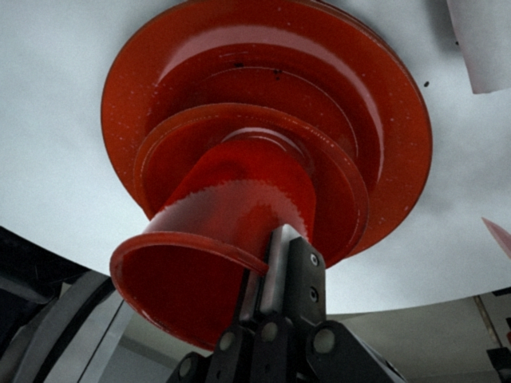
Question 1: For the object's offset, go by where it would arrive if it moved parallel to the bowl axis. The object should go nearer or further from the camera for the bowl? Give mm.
Further, 27.0 mm.

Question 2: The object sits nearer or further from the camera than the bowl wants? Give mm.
Nearer, 27.0 mm.

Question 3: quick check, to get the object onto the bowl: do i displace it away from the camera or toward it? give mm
away from the camera, 27.0 mm

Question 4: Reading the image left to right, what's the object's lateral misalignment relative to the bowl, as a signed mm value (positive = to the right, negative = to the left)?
+2.3 mm

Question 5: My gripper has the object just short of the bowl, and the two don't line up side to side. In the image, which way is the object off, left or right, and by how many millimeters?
Right, 2.3 mm

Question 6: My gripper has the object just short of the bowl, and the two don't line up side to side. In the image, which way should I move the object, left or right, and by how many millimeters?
Left, 2.3 mm

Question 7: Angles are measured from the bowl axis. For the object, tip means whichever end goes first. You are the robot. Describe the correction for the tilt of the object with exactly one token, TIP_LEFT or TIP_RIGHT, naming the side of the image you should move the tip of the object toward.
TIP_LEFT
